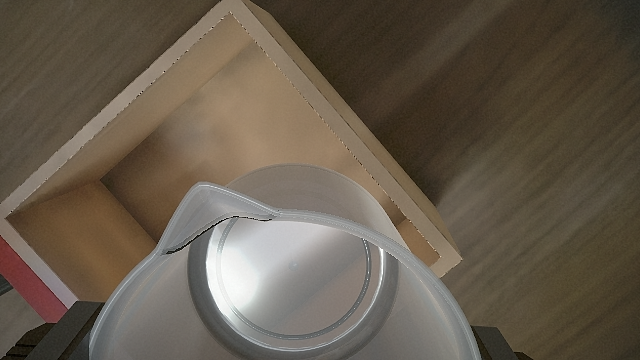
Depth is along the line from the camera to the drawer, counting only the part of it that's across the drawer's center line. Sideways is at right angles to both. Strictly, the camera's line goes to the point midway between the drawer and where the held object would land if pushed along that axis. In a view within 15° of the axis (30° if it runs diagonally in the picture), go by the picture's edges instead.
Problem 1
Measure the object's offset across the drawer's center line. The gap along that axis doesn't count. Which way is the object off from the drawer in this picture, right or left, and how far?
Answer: Right, 25.1 mm
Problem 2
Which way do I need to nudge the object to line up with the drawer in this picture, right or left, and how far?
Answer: Left, 25.1 mm
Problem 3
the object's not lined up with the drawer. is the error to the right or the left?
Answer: to the right
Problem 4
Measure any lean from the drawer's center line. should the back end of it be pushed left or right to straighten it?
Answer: left
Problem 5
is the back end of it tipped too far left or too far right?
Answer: right
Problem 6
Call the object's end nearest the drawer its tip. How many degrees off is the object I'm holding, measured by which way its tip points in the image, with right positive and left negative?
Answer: -4°
